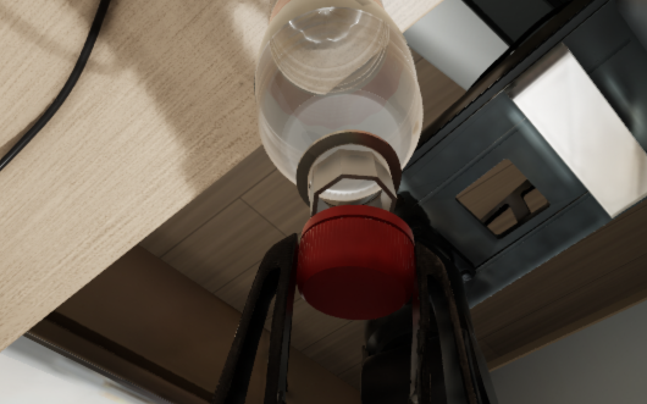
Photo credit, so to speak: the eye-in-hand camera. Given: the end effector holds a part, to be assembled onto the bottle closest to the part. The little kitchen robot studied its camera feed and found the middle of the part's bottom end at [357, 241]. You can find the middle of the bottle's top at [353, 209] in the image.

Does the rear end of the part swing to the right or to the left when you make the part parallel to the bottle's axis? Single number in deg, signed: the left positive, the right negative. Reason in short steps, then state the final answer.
Leading end at [357, 241]
10 mm back along its center line: [355, 271]
If it were straight, that would be at [361, 266]
The difference has a component of 6.3 px to the left
At about 3.85 px/mm, that's 6.3 / 3.85 = 1.6 mm
Its rear end leans asin(1.6 / 10) = 9° that way, so its leading end points to the right
Answer: -9
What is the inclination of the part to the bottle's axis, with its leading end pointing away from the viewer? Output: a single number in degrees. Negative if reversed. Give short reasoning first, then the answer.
If it were straight, the part would be seen about 41° from end-on
It's seen about 53° from end-on
Its rear end leans 53 - 41 = 12° away from the viewer, so its leading end points toward the viewer
Answer: -12
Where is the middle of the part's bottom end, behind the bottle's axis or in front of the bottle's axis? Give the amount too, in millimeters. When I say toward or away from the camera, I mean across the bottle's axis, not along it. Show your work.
Leading end at [357, 241], bottle at [353, 209]
Gap along the axis ≈ 11.8 mm
Pushed straight on, it lands at [353, 214]
Its miss has a component of 5.2 px away from the viewer
Scale that way ≈ 2.72 px/mm
Offset = 5.2 / 2.72 = 1.9 mm
Answer: 1.9 mm behind
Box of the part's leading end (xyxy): [301, 204, 414, 272]
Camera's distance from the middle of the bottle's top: 14.7 cm
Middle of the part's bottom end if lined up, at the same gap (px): [357, 235]
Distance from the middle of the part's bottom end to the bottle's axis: 1.9 mm
